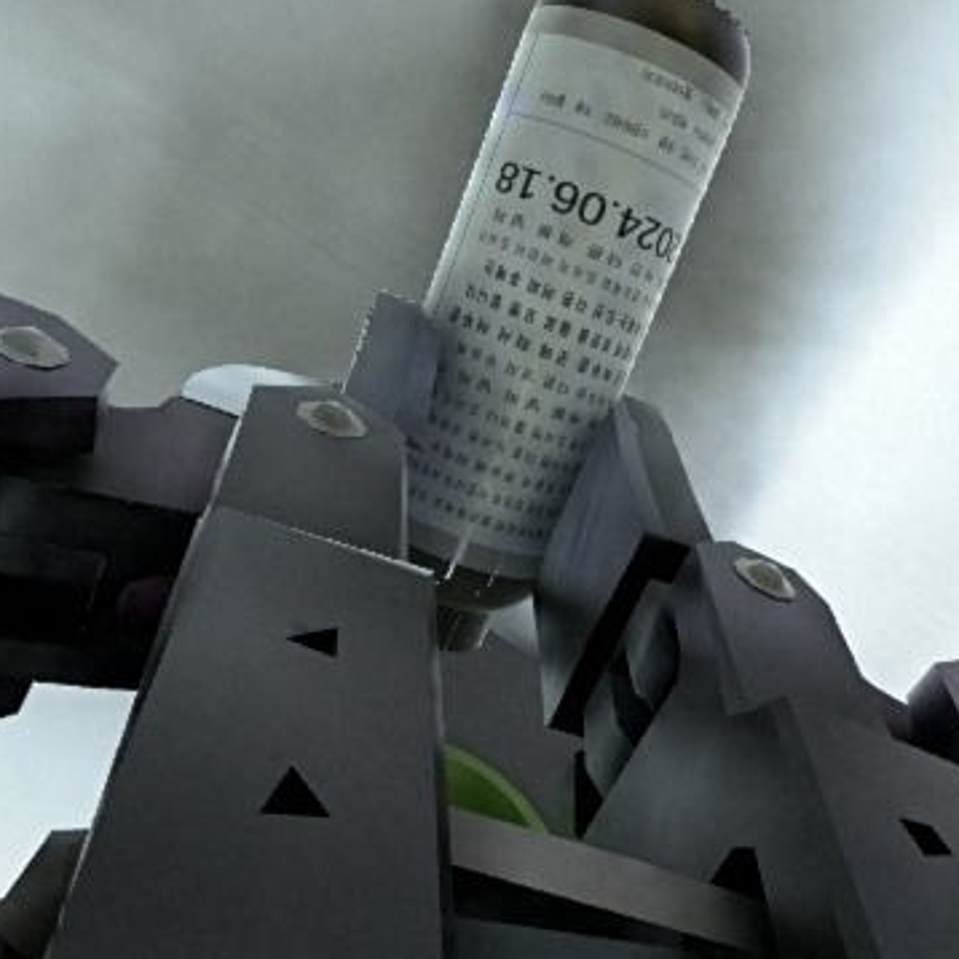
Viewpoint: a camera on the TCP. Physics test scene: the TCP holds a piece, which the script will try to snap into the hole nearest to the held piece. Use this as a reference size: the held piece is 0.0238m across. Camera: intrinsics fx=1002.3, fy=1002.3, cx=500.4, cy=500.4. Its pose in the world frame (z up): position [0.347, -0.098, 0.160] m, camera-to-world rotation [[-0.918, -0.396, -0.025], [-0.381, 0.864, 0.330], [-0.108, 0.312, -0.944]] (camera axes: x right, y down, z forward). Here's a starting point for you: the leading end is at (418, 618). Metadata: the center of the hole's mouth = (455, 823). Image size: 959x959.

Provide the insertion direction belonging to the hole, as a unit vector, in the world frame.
[0.13, 0.99, 0.00]

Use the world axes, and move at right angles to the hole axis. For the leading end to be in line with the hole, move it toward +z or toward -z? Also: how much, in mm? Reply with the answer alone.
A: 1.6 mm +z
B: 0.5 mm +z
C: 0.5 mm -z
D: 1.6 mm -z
A

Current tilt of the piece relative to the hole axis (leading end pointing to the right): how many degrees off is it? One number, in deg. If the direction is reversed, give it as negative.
10

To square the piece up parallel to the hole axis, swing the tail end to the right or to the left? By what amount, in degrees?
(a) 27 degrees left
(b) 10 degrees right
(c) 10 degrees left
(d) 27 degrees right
b

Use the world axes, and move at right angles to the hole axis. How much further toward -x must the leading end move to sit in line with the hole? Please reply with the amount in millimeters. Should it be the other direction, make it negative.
17.1

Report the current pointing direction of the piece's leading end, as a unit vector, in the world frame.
[-0.03, 0.99, 0.14]

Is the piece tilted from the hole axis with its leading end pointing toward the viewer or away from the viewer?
Toward

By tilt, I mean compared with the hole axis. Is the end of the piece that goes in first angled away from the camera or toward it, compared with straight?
toward

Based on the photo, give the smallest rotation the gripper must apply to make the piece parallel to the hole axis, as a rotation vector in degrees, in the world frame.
[-8, 1, -9]

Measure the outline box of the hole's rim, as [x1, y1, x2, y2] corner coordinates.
[364, 750, 542, 909]

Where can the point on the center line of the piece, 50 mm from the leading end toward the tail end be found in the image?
(578, 207)

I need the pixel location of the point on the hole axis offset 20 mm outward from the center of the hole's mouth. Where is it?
(537, 705)

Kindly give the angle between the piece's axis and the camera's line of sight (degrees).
71 degrees

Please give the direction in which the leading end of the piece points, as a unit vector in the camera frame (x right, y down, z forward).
[-0.36, 0.91, 0.20]

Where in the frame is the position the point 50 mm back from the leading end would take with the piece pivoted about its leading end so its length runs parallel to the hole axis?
(650, 242)

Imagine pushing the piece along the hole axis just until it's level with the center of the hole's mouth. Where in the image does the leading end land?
(337, 749)
